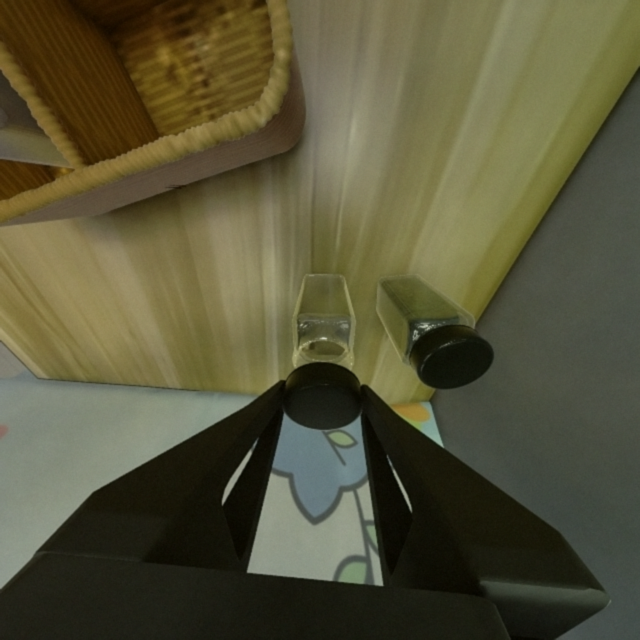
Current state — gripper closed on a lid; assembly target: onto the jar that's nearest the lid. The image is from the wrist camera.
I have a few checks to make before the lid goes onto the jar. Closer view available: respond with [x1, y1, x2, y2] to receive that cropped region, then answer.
[260, 300, 400, 440]
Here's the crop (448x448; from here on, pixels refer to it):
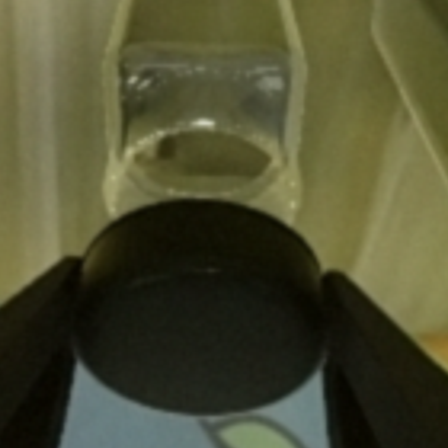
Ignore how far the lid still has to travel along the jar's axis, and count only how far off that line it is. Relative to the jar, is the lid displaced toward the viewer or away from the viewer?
Away from the viewer
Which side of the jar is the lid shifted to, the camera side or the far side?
The far side, 9.9 mm.
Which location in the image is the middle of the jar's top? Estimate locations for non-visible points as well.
[202, 199]
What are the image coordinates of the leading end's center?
[200, 283]
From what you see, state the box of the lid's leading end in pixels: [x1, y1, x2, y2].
[81, 196, 322, 353]
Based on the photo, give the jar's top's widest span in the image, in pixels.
201
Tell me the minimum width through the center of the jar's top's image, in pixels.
148
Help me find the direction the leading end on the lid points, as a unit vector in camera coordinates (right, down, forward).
[0.04, -0.54, 0.84]
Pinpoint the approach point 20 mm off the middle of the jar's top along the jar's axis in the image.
[201, 288]
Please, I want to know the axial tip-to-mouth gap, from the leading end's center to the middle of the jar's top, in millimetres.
11.2
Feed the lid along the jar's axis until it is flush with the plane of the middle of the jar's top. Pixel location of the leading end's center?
[201, 236]
